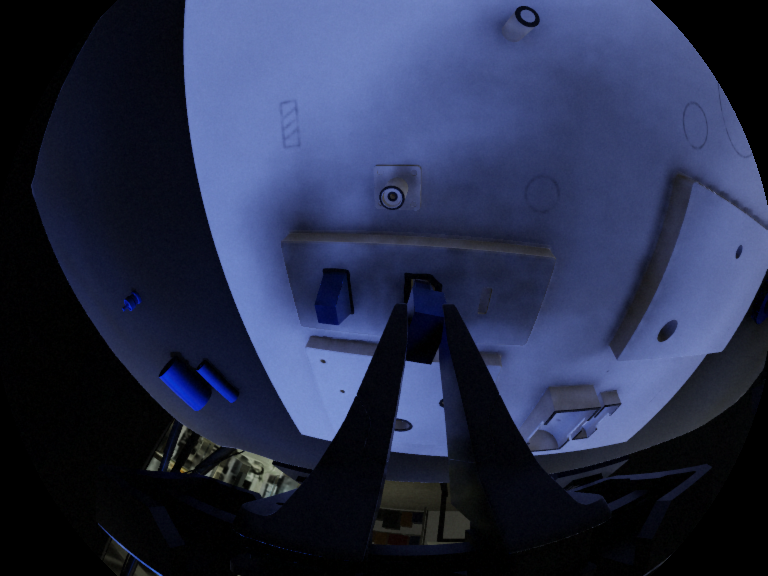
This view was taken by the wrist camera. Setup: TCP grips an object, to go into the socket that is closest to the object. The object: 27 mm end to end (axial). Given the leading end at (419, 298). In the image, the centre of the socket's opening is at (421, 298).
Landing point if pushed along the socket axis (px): (419, 295)
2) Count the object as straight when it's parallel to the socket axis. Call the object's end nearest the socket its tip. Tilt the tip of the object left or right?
Right
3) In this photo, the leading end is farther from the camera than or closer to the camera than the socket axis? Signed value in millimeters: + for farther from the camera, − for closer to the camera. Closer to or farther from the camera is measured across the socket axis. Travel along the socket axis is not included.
-2
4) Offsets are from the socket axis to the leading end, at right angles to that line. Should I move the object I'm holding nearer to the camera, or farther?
I should move it farther.
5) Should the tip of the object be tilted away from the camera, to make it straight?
No
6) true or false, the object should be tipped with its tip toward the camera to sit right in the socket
true
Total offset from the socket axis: 2 mm
